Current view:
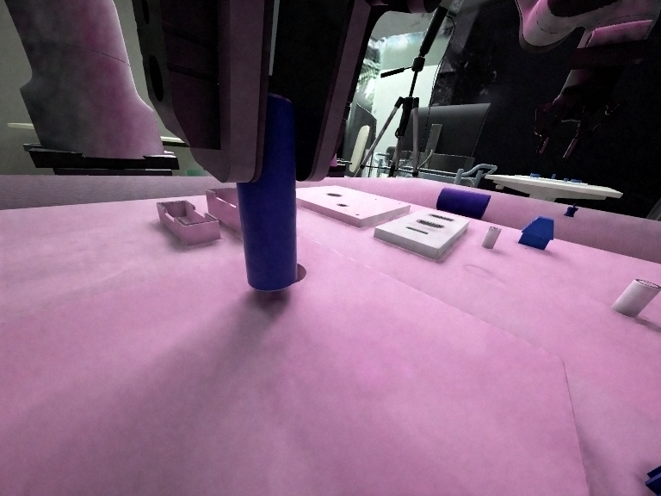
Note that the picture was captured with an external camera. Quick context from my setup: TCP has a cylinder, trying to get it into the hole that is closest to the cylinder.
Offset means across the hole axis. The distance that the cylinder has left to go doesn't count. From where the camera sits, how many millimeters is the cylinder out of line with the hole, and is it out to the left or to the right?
4.0 mm, to the left

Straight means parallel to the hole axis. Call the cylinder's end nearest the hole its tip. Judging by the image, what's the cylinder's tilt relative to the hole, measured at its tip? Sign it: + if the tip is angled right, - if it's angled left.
3°

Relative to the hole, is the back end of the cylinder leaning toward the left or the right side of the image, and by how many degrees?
Toward the left side, 3 degrees

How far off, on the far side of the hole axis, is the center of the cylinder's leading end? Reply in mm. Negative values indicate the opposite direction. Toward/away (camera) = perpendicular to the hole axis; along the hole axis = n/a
-11.0

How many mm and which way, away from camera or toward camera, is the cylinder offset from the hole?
11.0 mm toward the camera.

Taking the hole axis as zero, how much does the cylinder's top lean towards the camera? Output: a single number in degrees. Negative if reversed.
-4
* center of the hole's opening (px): (284, 271)
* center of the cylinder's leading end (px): (273, 279)
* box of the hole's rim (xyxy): [262, 261, 305, 283]
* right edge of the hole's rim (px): (306, 271)
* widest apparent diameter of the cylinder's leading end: 50 px
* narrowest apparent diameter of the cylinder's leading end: 24 px
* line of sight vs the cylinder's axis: 60°
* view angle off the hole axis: 58°
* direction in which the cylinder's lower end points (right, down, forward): [-0.05, 0.93, 0.37]
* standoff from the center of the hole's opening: 4.1 mm
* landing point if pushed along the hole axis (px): (273, 289)
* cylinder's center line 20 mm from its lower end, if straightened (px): (272, 220)
